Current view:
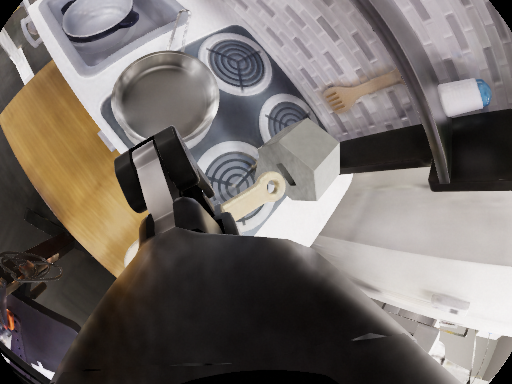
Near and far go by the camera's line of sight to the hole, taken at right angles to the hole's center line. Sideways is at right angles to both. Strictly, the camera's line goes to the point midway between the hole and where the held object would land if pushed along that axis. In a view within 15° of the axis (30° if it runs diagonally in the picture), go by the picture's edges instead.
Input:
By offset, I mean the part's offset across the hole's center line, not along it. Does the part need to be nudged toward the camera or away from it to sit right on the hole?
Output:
Away from it
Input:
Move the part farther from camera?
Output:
Yes
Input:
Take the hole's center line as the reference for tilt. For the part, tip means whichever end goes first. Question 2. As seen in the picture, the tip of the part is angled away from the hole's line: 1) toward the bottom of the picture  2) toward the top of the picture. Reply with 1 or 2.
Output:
1
